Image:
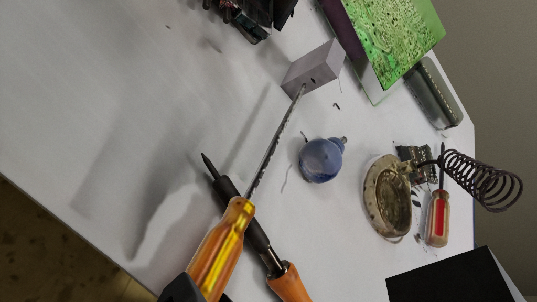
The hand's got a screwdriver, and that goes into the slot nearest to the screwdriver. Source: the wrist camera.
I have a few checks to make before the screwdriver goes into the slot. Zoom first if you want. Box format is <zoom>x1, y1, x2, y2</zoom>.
<zoom>260, 30, 360, 130</zoom>
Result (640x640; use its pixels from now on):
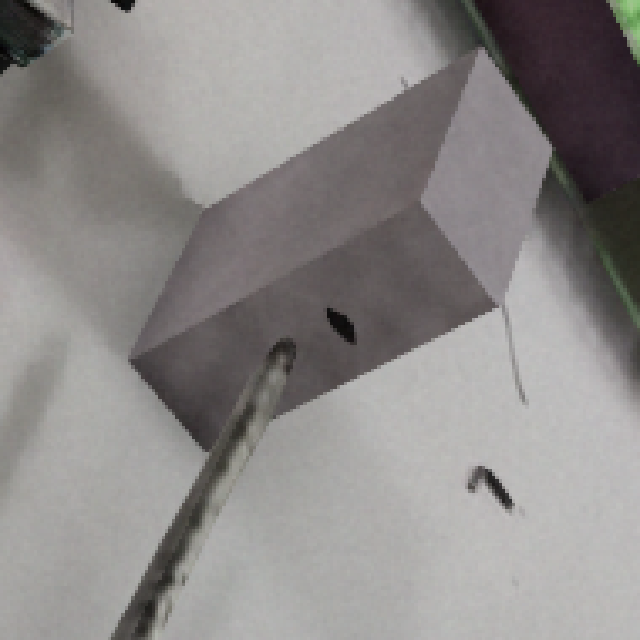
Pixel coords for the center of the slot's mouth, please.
[342, 325]
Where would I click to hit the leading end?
[290, 341]
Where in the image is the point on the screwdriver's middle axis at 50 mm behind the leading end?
[160, 591]
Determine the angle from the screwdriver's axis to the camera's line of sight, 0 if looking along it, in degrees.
40°
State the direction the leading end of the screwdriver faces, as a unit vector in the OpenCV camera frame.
[0.37, -0.70, 0.61]
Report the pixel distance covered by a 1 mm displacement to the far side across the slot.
6.3
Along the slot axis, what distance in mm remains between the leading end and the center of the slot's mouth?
5 mm
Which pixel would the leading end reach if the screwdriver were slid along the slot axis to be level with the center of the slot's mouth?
[299, 320]
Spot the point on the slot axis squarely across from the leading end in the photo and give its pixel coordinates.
[334, 346]
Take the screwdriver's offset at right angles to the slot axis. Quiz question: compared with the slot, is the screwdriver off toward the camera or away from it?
Away from it
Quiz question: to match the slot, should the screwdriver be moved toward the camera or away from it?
Toward it
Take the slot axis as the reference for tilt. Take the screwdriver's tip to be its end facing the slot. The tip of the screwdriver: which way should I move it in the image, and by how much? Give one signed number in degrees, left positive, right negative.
3°
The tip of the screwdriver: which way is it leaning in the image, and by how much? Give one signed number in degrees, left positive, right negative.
-3°
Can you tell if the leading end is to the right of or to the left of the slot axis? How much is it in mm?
Left, 5 mm
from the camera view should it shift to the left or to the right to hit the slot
to the right
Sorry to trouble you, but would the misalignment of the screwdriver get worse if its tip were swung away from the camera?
No
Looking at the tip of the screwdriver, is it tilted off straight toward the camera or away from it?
Toward
